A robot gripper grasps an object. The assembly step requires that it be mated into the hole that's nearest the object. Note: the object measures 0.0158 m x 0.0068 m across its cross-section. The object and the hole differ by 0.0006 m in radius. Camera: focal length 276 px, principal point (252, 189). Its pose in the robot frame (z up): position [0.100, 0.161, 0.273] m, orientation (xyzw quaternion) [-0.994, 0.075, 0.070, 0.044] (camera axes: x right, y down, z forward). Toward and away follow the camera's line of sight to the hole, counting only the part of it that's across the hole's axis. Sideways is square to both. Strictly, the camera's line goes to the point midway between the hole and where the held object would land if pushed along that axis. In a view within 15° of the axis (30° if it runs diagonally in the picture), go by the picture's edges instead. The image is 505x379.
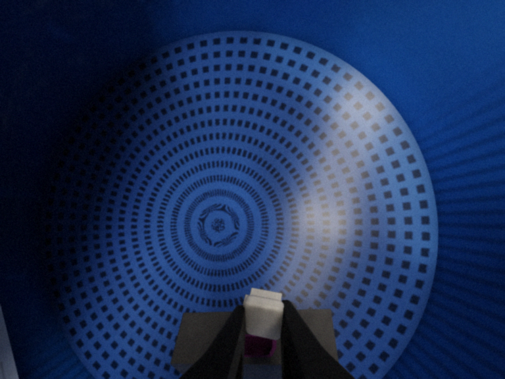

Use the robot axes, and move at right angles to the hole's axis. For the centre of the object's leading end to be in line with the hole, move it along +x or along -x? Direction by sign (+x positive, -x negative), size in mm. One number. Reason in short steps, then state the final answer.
Move right ≈ -6.5 mm, along [0.90, 0.30, -0.30]
Move farther from the camera ≈ 6.5 mm, along [-0.43, 0.65, -0.63]
x: -6.5 × 0.9 + 6.5 × -0.43 = -8.6 mm
Final answer: -8.6
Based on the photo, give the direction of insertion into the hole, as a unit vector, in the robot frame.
[0.00, -0.70, -0.72]
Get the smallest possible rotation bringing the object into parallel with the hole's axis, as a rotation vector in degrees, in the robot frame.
[2, -8, 8]
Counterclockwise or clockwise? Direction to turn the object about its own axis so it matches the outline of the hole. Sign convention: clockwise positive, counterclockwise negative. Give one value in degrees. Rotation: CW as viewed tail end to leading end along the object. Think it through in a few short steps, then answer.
Across its leading end, its midline runs from (247, 326) to (280, 333)
Matched to the hole, that would run from (247, 328) to (280, 330)
So it's rolled about 8° clockwise
Final answer: -8
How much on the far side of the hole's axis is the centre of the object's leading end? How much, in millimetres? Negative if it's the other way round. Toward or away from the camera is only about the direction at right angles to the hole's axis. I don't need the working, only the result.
-6.5
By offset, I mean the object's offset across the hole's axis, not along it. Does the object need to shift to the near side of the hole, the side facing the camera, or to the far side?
far
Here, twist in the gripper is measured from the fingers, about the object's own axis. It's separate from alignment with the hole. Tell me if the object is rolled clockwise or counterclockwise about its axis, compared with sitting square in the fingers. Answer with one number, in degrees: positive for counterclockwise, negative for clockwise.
-10
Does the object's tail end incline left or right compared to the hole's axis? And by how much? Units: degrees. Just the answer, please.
11° right
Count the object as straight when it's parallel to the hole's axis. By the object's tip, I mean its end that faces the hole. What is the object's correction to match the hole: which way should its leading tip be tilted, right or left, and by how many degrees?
Right, 11 degrees
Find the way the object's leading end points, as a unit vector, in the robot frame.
[-0.19, -0.70, -0.68]
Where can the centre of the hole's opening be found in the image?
(254, 345)
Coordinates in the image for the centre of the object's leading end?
(263, 329)
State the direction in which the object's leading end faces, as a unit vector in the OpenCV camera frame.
[0.01, 0.78, 0.63]
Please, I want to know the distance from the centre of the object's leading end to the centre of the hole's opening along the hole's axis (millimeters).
23.3
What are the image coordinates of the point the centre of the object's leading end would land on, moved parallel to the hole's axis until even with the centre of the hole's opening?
(273, 351)
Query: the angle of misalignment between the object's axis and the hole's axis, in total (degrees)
11
